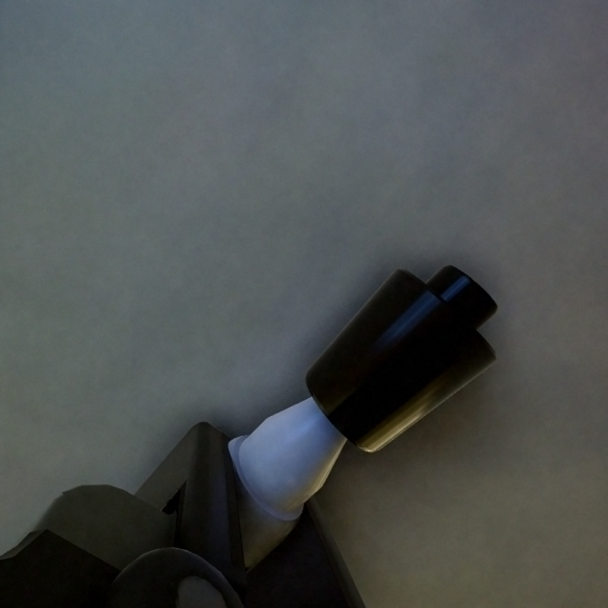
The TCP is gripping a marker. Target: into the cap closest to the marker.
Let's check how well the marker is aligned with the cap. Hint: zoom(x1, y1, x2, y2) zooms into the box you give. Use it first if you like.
zoom(250, 310, 450, 510)
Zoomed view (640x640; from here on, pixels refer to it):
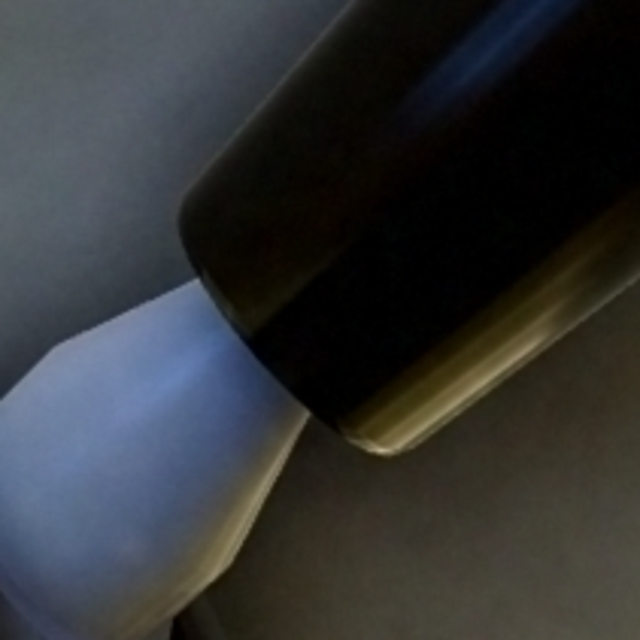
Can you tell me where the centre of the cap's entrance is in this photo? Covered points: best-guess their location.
(290,317)
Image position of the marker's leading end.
(271,325)
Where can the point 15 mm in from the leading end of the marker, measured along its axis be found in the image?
(79,509)
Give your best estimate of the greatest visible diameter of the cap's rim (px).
301 px
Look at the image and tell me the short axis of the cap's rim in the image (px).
83 px
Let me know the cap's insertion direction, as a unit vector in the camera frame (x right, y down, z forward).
[0.69, -0.71, -0.16]
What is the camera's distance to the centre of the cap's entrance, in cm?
6.0 cm
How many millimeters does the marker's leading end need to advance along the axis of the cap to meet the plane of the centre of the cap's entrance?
1.6 mm
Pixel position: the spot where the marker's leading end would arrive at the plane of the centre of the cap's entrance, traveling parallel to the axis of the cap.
(293,305)
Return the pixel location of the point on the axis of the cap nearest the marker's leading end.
(267,339)
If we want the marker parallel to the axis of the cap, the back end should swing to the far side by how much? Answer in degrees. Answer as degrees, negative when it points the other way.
+1
